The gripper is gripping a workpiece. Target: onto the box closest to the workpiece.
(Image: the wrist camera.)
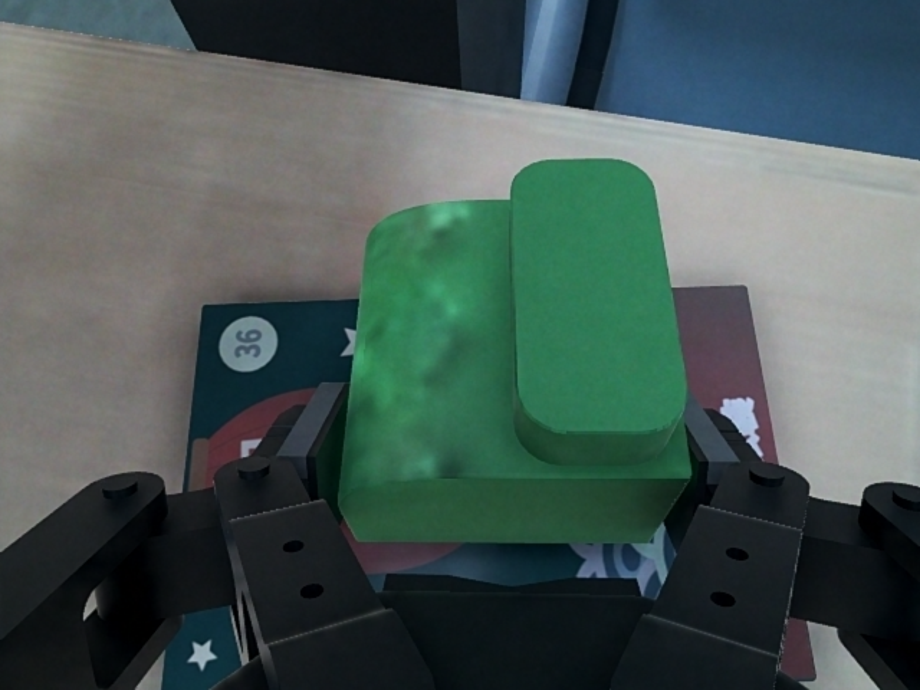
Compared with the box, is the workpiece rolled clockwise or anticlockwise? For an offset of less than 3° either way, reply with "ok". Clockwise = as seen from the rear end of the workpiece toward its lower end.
ok

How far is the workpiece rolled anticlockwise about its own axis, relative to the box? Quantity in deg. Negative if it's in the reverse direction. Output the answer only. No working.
-2

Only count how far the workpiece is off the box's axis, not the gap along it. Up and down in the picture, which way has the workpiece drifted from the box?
Up

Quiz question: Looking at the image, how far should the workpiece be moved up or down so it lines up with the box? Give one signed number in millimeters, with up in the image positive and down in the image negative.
-13 mm

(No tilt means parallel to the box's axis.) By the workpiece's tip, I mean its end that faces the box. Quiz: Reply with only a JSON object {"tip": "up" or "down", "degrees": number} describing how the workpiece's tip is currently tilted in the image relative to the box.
{"tip": "down", "degrees": 12}

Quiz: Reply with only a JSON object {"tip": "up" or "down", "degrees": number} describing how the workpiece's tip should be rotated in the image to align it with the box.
{"tip": "up", "degrees": 12}

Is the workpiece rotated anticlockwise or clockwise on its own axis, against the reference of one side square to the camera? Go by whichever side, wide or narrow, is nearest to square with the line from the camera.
anticlockwise

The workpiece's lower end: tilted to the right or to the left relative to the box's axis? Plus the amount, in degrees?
0°

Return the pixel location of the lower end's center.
(500, 410)

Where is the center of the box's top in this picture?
(476, 473)

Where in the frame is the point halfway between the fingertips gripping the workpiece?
(501, 428)

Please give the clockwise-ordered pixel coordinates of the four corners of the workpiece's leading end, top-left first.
(377, 302), (621, 300), (650, 544), (355, 542)

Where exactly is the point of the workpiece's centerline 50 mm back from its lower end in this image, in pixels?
(502, 285)

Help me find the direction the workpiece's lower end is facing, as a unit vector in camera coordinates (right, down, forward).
[0.04, 0.52, 0.85]

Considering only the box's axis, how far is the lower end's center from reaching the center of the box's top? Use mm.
Hard to tell when looking along the axis: about 7 to 26 mm. A side view would settle it.

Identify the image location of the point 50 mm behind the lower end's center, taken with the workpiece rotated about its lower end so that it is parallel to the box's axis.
(502, 337)

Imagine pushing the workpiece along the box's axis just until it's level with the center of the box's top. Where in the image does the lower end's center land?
(499, 422)
